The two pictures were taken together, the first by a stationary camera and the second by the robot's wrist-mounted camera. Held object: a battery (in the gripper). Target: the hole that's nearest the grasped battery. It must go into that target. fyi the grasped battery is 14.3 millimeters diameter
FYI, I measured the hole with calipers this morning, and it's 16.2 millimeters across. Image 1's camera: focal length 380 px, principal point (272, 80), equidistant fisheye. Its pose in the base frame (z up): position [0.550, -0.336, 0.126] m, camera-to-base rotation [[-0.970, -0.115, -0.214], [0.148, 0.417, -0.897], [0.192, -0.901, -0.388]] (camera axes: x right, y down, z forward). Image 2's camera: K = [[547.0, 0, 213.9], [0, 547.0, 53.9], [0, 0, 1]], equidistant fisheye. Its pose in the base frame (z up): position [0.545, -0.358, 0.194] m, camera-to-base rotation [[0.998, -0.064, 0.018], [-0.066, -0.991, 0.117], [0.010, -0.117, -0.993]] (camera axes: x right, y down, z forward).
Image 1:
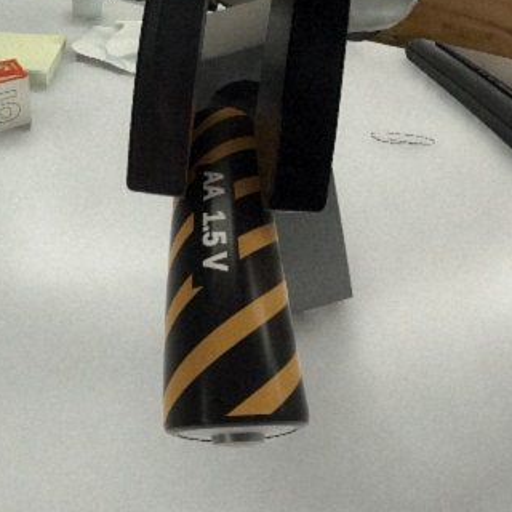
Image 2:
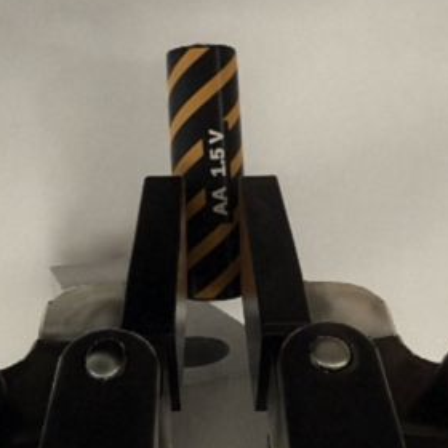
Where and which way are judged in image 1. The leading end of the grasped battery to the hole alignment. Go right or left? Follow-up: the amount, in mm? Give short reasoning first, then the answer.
Leading end at (220, 137), hole at (243, 114)
Gap along the axis ≈ 13.5 mm
Pushed straight in, it lands at (218, 102)
Its miss has a component of 23.9 px left
Scale that way ≈ 4.7 px/mm
Offset = 23.9 / 4.7 = 5.1 mm
=> right, 5.1 mm
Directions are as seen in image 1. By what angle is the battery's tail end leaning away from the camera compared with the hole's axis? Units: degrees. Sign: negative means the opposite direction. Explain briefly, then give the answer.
Leading end at (220, 137)
30 mm back along its center line: (226, 285)
If it were straight, that would be at (230, 275)
The difference has a component of 10.2 px away from the camera
At about 4.69 px/mm, that's 10.2 / 4.69 = 2.2 mm
Its tail end leans asin(2.2 / 30) = 4° that way, so its leading end points towards the camera
=> 4
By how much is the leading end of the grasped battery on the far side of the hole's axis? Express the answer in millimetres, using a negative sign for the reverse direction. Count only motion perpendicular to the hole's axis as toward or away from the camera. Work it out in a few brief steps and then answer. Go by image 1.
Image 1: leading end at (220, 137), hole at (243, 114)
Image 2: leading end at (214, 293), hole at (190, 351)
Let g be the gap along the axis, d the offset away from image 1's camera, and s the offset to the right in image 1
s ≈ -5.1 mm
In image 1 it looks 3.4 mm out along the axis: 0.5 g + 0.86 d + 0.05 s = 3.4
In image 2 it looks 11.2 mm out along the axis: 0.91 g + 0.4 d - 0.07 s = 11.2
Solving: g = 13.5 mm, d = -3.6 mm
=> -3.6
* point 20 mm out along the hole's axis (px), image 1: (253, 172)
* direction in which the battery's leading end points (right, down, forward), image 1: [-0.12, -0.48, 0.87]
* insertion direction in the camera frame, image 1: [-0.15, -0.42, 0.90]
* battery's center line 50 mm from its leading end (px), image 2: (200, 44)
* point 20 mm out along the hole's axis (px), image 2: (183, 261)
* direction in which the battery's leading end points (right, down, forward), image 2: [0.06, 0.98, -0.19]
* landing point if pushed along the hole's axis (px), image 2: (219, 353)
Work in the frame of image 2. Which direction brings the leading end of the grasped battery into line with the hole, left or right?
left
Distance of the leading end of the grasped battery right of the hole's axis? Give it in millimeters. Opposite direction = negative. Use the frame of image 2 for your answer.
5.7
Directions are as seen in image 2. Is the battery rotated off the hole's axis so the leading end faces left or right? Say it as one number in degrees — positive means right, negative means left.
-1
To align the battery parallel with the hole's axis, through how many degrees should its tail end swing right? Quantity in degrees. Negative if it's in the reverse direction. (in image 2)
-1
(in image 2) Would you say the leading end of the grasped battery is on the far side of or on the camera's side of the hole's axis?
camera's side
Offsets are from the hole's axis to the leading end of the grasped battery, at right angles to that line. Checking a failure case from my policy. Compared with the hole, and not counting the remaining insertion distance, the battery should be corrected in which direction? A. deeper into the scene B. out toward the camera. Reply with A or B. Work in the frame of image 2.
A
